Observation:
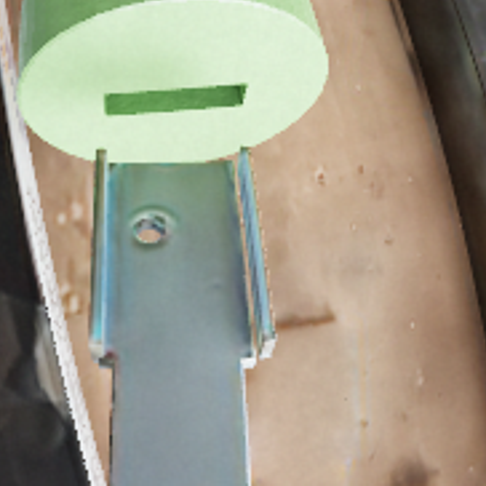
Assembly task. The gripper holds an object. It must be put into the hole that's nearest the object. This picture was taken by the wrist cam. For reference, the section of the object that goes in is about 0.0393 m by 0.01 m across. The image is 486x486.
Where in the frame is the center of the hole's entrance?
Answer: (175, 100)
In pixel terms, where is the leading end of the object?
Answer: (172, 157)
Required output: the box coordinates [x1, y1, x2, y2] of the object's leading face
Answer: [95, 141, 248, 170]
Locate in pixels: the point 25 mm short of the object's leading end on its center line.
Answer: (175, 238)
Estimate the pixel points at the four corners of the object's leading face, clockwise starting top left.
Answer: (95, 146), (248, 141), (245, 166), (98, 170)
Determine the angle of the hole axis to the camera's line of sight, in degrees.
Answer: 59.2
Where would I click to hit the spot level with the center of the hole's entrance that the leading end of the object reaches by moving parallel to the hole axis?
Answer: (162, 80)
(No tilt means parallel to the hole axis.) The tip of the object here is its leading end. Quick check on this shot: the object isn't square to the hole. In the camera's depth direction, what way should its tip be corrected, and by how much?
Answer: Toward the camera, 14.0°
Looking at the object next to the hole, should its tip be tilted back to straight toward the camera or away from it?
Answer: Its tip should be tilted back toward the camera.
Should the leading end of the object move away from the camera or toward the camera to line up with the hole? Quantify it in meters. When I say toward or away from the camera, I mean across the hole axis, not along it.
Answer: 0.0118 m away
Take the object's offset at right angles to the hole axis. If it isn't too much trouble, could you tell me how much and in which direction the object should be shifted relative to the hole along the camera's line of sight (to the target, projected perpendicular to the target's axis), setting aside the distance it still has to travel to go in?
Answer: 11.8 mm away from the camera
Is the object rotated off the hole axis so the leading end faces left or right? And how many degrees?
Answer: 3.2° right
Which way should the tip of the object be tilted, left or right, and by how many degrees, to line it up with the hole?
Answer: Left, 3.2 degrees
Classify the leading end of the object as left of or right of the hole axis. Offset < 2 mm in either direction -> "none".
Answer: Left
